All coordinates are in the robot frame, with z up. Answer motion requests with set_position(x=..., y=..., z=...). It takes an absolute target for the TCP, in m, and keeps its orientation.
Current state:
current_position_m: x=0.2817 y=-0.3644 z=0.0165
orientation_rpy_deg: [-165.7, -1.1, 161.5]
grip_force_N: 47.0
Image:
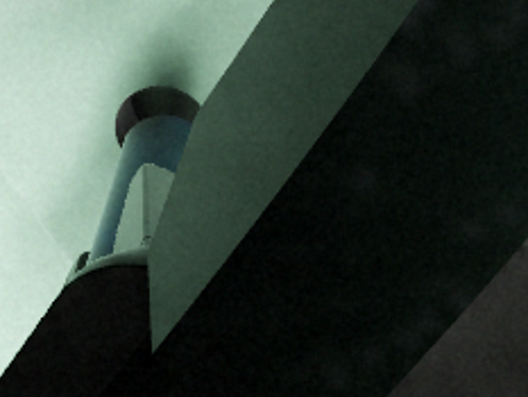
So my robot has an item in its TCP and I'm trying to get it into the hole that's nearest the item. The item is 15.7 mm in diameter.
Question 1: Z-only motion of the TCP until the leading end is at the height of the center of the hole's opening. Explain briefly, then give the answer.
Now at x=0.2817 y=-0.3644 z=0.0165
Move by x=0.0000 y=0.0000 z=-0.0023
x: 0.2817 + 0.0000 = 0.2817
y: -0.3644 + 0.0000 = -0.3644
z: 0.0165 - 0.0023 = 0.0142
So: set_position(x=0.2817, y=-0.3644, z=0.0142)
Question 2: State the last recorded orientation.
[-165.7, -1.1, 161.5]
